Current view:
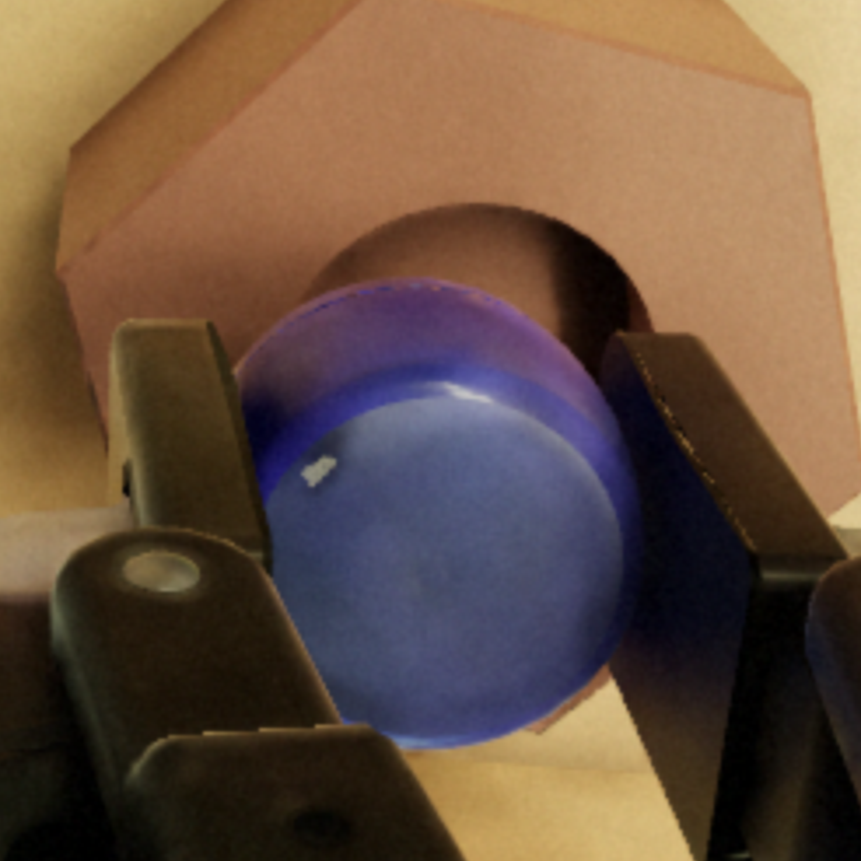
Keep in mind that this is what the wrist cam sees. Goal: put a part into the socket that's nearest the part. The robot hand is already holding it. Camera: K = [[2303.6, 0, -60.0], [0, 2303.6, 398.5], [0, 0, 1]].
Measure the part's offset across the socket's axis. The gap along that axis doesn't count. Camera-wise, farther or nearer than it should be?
Nearer

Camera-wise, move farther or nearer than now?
Farther

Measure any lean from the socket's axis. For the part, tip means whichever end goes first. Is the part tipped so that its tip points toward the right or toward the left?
Its tip points toward the left.

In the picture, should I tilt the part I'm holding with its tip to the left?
No

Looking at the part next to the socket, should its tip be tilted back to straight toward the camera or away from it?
Its tip should be tilted back toward the camera.

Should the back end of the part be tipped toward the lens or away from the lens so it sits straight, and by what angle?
Away from the lens, 5°

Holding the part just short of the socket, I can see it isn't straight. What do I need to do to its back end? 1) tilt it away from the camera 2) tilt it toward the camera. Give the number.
1

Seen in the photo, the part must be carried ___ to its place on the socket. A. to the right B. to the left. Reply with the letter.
A

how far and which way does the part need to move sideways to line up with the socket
6.5 mm right

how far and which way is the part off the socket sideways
6.5 mm left
